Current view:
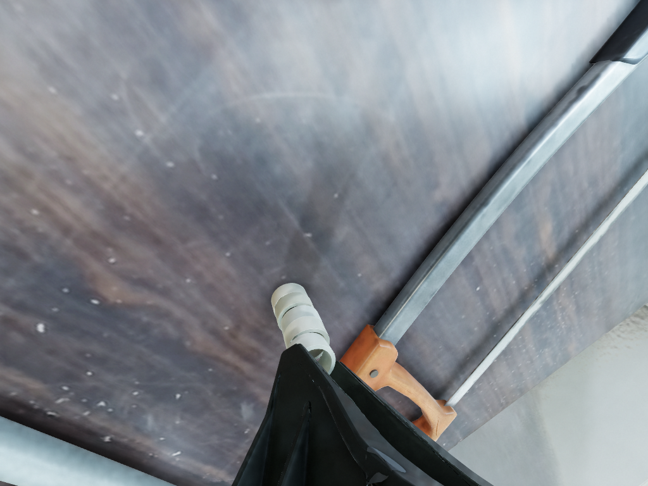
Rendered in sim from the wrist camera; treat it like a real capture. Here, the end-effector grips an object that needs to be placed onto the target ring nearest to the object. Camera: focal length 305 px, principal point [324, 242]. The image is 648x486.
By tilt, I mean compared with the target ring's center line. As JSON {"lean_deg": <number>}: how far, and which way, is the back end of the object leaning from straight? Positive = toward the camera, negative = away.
{"lean_deg": 7}

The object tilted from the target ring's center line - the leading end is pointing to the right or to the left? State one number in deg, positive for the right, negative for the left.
-6

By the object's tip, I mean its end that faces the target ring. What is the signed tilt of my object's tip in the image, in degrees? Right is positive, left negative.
-6°

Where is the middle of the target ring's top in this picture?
[309, 346]

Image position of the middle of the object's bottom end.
[306, 352]

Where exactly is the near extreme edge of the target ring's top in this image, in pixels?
[303, 330]

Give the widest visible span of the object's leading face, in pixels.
46

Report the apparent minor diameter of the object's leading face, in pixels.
35

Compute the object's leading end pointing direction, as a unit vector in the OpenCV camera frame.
[-0.36, -0.27, 0.89]

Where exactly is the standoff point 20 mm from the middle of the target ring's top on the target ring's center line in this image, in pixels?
[321, 379]

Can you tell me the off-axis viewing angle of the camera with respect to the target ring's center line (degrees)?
46

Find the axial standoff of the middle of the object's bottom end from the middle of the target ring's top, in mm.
3.0

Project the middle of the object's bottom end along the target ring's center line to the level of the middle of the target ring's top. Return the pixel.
[304, 347]
